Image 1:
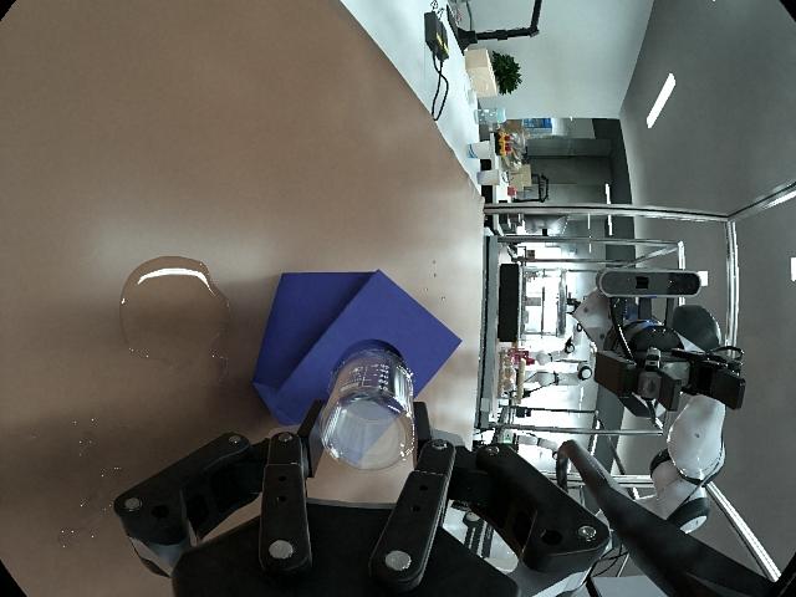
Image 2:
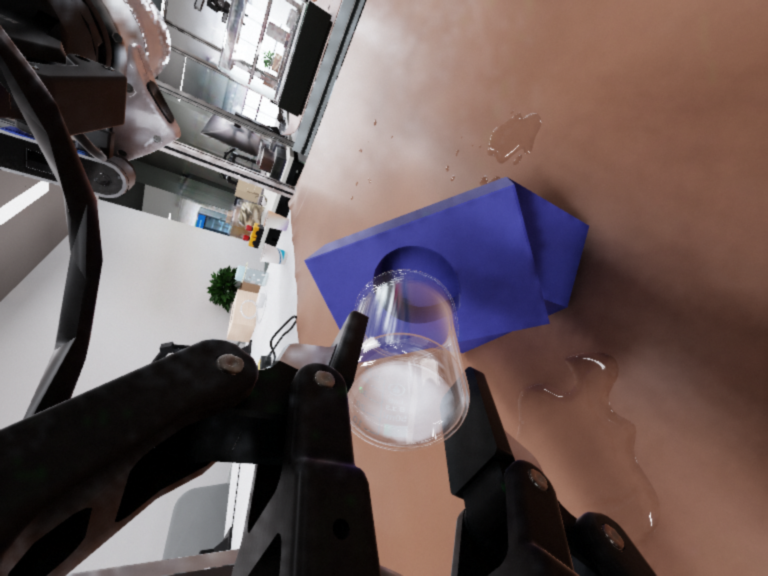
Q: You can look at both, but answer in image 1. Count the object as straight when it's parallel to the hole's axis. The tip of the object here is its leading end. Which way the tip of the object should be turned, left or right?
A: It should be turned to the left.
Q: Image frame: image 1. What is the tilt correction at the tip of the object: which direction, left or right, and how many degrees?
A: Left, 7°
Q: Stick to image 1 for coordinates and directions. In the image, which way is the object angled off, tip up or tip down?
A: Tip up
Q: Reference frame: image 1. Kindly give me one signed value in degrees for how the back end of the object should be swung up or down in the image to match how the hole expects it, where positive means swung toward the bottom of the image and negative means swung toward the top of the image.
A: -6°
